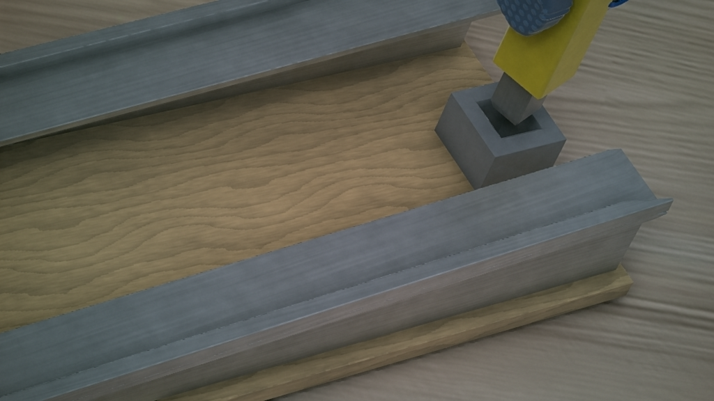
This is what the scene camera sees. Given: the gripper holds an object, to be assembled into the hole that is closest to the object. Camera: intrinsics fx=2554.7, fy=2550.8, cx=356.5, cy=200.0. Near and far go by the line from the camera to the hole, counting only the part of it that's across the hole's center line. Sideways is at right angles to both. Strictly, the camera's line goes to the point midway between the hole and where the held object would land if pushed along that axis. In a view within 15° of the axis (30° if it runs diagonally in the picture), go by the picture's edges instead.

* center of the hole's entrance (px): [509, 115]
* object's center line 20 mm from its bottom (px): [533, 66]
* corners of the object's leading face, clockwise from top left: [489, 106], [510, 92], [535, 113], [515, 127]
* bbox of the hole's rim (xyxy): [477, 93, 540, 137]
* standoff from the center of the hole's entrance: 2.8 mm
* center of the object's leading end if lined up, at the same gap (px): [512, 109]
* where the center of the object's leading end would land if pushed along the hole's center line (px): [509, 115]
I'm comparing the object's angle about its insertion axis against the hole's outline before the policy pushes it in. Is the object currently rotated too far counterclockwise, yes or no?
Yes.
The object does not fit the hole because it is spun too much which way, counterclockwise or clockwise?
counterclockwise
